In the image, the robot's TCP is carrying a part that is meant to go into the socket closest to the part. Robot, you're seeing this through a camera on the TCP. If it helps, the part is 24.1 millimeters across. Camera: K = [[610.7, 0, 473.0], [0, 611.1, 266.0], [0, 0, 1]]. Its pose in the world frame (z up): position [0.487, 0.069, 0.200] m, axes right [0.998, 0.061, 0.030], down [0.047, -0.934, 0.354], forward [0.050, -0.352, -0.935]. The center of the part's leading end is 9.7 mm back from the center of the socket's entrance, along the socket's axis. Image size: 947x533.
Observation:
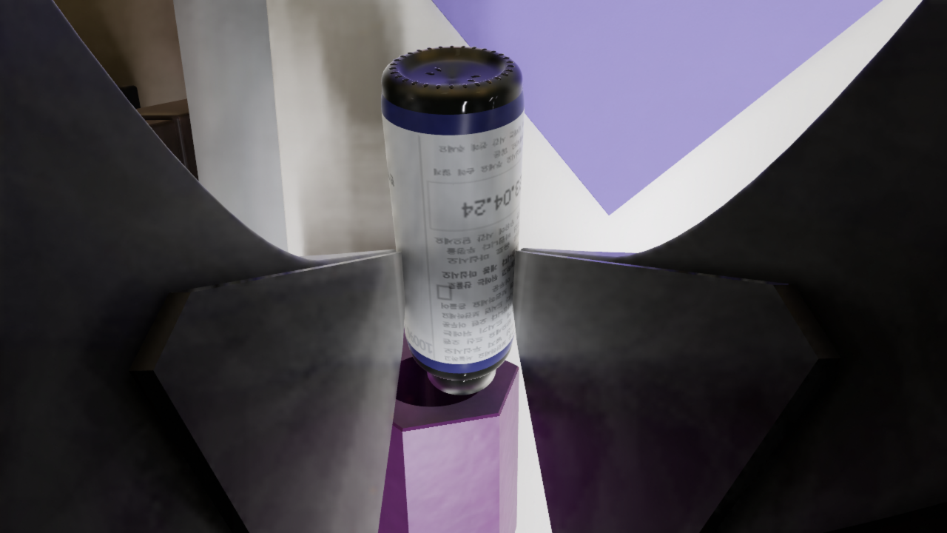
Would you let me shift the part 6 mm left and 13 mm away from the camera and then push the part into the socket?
No. Tilt the part's tail end 16° away from the camera, pivoting on its leading end. Then make that move, and slide it straight in.

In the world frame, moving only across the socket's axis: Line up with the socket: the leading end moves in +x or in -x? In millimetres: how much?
-x, 7 mm

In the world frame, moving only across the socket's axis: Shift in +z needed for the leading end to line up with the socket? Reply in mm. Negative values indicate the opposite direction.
-12

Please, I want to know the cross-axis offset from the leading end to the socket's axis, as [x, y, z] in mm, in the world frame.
[-6.8, -0.5, -12.3]

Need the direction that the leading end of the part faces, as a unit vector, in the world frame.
[0.08, -0.96, -0.28]
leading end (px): (461, 368)
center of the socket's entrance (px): (435, 377)
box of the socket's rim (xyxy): [384, 353, 485, 406]
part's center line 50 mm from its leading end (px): (455, 176)
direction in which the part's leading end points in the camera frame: [0.01, 0.80, 0.60]
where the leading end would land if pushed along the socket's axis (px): (462, 404)
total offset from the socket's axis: 14 mm
